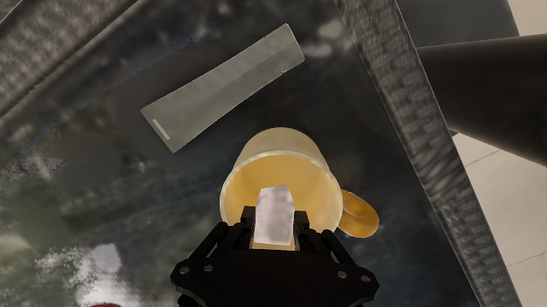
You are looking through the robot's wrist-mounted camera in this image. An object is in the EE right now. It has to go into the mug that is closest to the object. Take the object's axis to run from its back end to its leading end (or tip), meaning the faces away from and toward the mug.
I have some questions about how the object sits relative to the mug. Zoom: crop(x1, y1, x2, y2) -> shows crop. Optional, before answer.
crop(170, 90, 380, 300)
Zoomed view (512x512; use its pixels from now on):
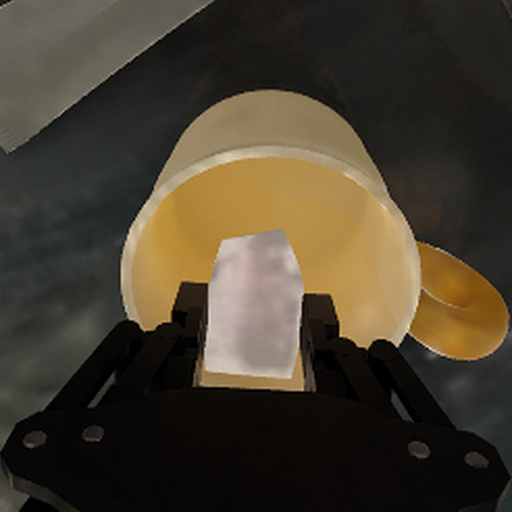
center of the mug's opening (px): (269, 289)
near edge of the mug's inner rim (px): (272, 156)
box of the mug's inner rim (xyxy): [130, 157, 412, 401]
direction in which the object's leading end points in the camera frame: [0.03, -0.48, 0.87]
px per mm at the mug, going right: 3.3
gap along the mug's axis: 4 mm
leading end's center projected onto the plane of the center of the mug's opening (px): (257, 285)
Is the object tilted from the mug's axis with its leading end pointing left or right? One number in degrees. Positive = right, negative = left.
0
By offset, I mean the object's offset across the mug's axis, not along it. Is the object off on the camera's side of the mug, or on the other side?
the camera's side
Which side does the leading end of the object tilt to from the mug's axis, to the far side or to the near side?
near side
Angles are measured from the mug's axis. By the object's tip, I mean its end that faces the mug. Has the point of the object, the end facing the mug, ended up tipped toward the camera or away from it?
Toward the camera
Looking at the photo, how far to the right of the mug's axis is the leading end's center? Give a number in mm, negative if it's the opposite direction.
-4
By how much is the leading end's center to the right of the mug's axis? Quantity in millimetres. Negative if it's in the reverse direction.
-4
